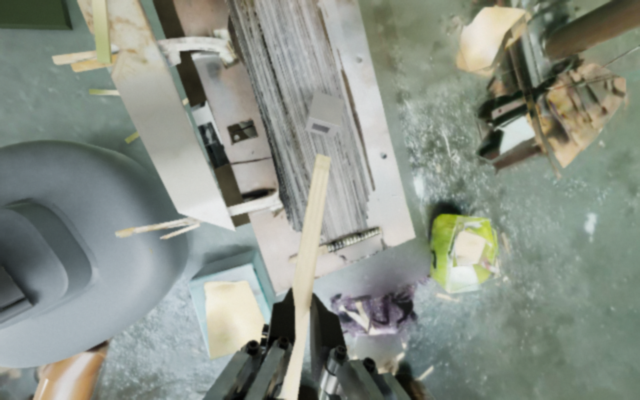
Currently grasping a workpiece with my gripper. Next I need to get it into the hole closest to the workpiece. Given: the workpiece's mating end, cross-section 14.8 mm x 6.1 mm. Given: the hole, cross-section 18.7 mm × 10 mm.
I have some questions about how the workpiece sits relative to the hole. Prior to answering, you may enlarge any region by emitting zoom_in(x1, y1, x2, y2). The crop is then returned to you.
zoom_in(280, 90, 400, 210)
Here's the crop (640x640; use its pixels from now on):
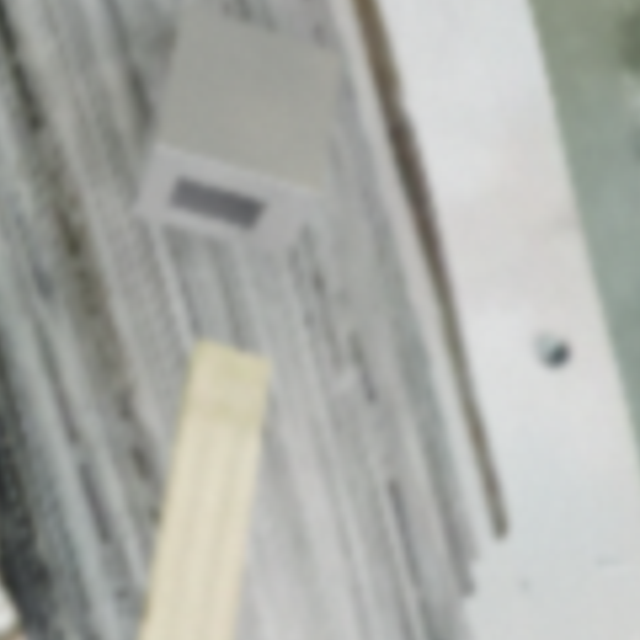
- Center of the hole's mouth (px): [216, 204]
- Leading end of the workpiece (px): [229, 358]
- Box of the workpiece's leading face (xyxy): [188, 338, 271, 378]
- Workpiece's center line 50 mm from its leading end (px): [192, 583]
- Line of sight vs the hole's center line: 54°
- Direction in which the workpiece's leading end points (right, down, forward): [0.13, -0.85, 0.51]
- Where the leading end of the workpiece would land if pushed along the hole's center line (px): [255, 201]
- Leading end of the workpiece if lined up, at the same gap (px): [189, 359]
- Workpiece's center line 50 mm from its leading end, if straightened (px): [188, 608]

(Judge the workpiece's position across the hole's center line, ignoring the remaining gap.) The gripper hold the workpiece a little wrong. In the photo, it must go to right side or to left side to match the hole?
Left side

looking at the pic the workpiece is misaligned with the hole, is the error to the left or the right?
to the right

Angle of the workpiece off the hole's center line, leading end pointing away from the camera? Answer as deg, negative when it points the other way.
12

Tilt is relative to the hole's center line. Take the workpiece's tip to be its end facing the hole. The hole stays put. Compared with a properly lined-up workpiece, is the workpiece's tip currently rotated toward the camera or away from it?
The tip is rotated 12° away from the camera.

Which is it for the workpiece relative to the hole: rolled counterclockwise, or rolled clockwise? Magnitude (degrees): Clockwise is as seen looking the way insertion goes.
Can't tell exactly from this view: probably between 9° clockwise and 20° counterclockwise. I'd look again from closer, or from another side.

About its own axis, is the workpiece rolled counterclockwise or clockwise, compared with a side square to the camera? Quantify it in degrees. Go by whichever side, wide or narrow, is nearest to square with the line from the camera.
Unclear from this view: probably between 23° clockwise and 5° counterclockwise. I'd look again from closer, or from another side.
